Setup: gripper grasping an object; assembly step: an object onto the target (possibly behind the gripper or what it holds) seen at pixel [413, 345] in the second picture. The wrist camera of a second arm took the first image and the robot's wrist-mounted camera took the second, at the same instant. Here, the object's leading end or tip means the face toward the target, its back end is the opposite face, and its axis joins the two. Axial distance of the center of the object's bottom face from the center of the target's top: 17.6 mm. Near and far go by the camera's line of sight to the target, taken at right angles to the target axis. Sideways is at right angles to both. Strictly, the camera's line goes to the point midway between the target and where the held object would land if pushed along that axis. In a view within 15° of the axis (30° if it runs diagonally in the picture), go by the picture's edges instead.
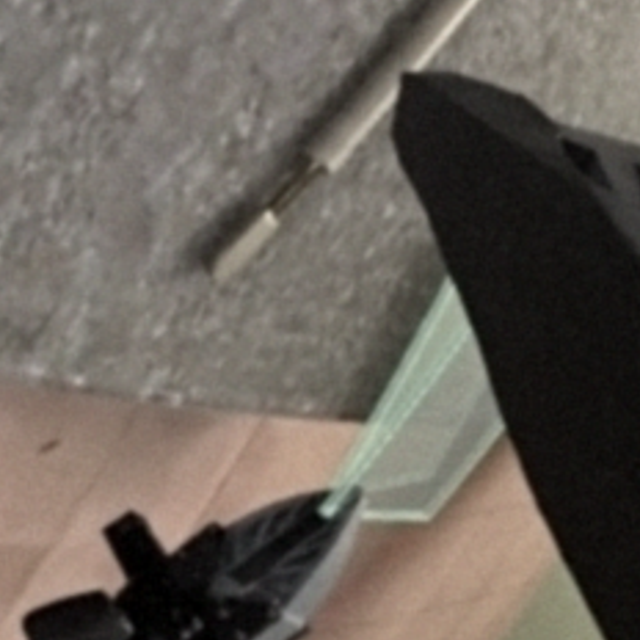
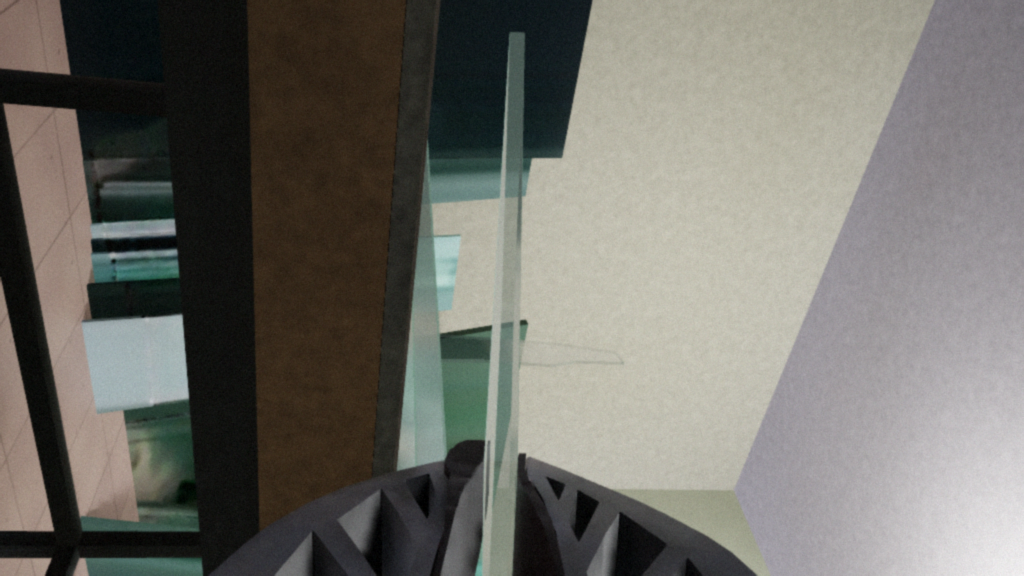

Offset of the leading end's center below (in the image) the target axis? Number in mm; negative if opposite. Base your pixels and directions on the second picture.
-1
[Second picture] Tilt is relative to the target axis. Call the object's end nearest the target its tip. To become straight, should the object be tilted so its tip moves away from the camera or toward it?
It should be tilted so its tip moves toward the camera.
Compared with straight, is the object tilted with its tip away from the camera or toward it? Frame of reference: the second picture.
It's tilted with its tip away from the camera.
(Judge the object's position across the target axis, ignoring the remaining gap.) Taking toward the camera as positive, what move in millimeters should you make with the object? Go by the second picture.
-12 mm
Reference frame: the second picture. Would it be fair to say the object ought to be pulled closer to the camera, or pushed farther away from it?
pushed
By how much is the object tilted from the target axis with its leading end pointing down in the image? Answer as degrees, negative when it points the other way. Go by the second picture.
0
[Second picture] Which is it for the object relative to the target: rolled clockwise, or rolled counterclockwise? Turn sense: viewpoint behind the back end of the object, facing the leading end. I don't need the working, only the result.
clockwise
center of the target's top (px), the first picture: (458, 360)
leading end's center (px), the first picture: (468, 393)
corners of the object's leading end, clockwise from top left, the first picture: (517, 245), (609, 269), (424, 514), (314, 514)
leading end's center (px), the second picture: (496, 346)
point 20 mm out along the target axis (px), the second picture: (498, 348)
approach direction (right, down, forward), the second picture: [-0.98, -0.05, -0.18]
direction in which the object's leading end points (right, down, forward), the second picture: [-1.00, -0.03, 0.00]
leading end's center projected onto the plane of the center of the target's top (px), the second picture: (416, 342)
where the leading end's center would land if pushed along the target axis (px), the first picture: (441, 375)
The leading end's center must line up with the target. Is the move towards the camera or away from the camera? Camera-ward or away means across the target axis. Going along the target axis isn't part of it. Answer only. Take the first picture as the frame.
away
